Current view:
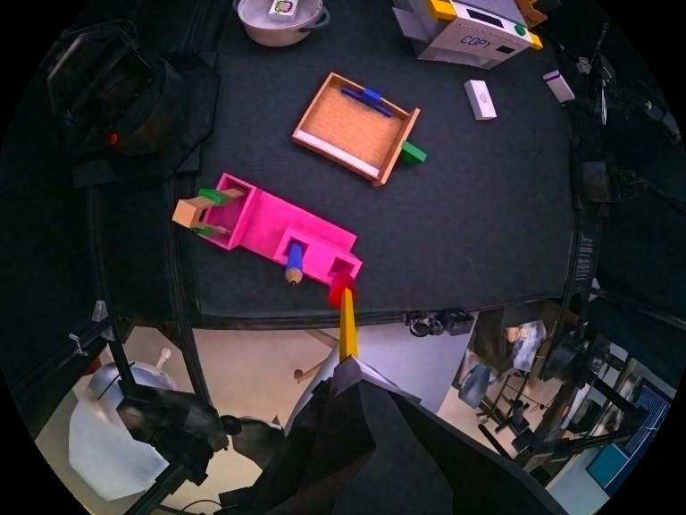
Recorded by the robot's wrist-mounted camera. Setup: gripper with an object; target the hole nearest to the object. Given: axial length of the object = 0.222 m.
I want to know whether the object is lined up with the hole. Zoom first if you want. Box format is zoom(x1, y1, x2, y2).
zoom(290, 220, 390, 320)
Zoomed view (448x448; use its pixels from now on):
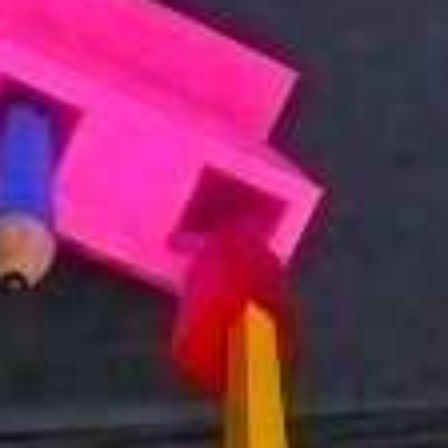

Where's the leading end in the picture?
[234, 264]

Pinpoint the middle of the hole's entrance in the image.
[225, 226]

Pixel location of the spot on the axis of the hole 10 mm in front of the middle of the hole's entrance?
[233, 238]

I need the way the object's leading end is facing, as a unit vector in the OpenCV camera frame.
[0.00, -0.15, 0.99]

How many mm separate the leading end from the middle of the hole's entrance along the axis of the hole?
Can't tell exactly at this size: about 2 to 28 mm. A closer look would help.

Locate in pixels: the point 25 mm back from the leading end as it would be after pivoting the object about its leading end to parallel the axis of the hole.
[256, 299]

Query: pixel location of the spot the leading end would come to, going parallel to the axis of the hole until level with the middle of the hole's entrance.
[224, 248]

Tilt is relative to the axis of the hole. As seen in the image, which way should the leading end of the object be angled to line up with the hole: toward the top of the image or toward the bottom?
top

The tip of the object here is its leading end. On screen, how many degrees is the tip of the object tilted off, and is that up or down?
2.3°, down

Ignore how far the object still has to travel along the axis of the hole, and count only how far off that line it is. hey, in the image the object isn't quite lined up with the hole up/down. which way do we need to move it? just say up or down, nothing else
up

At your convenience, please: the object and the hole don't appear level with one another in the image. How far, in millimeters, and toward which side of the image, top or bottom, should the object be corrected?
Toward the top, 5 mm

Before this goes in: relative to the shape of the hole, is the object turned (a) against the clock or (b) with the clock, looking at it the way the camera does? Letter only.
b

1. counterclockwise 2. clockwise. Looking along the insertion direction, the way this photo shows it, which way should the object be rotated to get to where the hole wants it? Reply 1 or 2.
1

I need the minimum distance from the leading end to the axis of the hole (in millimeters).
5
